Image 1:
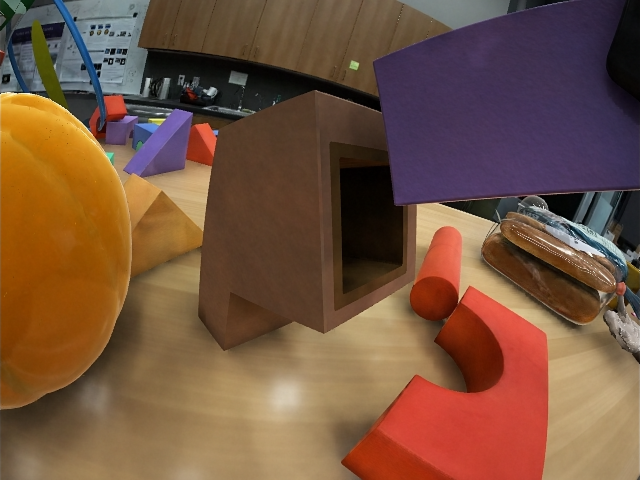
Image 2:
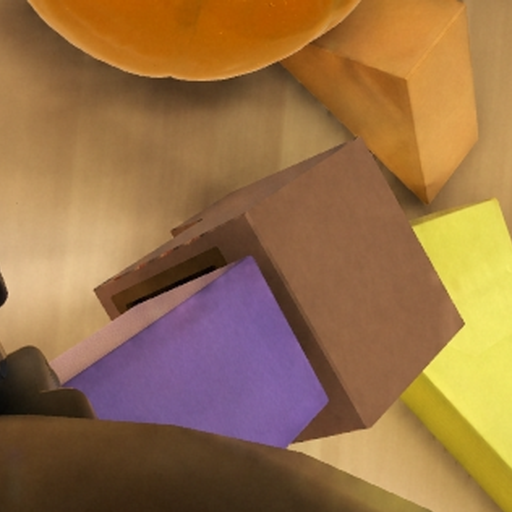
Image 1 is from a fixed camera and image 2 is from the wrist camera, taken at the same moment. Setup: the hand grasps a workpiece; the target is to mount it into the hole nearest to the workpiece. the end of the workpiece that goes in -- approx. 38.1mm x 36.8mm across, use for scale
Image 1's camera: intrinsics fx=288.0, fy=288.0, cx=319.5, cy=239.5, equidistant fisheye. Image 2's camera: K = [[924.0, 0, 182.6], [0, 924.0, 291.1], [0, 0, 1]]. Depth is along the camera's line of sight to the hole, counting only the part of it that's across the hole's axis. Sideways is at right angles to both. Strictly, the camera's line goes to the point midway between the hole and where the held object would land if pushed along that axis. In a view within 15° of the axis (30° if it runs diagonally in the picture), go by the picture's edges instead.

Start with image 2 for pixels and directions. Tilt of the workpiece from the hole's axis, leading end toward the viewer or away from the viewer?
Away
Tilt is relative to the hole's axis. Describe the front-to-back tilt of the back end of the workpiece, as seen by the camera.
Leaning toward the camera
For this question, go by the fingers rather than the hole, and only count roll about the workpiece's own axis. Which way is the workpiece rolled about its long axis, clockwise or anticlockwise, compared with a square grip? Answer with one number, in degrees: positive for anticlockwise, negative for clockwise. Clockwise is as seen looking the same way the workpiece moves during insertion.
2
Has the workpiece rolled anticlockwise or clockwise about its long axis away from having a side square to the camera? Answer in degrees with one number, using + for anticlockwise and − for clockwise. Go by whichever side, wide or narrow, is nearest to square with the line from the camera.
-15
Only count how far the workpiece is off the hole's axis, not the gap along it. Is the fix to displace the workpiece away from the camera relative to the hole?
Yes
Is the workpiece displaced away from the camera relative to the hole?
No
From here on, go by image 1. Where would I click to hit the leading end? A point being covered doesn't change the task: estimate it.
(415, 139)
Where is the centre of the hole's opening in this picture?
(377, 221)
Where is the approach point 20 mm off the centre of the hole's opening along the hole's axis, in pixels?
(435, 225)
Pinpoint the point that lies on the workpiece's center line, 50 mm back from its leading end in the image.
(590, 110)
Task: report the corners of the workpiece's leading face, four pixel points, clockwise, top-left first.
(370, 60), (429, 97), (445, 202), (392, 206)
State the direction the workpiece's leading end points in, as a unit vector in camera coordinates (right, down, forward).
[-0.70, 0.02, 0.71]
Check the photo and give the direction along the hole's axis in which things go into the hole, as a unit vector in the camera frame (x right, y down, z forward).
[-0.73, -0.10, 0.68]
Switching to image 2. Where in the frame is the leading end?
(229, 350)
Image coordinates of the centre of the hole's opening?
(203, 348)
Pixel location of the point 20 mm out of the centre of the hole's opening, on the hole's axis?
(154, 387)
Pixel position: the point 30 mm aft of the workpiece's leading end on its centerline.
(153, 413)
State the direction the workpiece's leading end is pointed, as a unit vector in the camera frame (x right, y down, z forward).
[0.55, -0.38, 0.74]
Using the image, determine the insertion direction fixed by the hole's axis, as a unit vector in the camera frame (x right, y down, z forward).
[0.62, -0.44, 0.65]
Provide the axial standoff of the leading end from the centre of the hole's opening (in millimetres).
14.8 mm
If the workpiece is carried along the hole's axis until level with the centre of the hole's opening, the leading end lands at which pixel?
(265, 320)
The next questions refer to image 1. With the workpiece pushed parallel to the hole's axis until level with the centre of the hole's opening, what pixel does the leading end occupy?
(373, 143)
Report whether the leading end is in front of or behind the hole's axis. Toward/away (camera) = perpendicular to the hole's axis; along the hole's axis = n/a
In front
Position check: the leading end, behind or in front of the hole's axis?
In front
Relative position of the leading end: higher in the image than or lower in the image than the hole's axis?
Higher
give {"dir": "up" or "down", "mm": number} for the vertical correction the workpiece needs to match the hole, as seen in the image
{"dir": "down", "mm": 24.9}
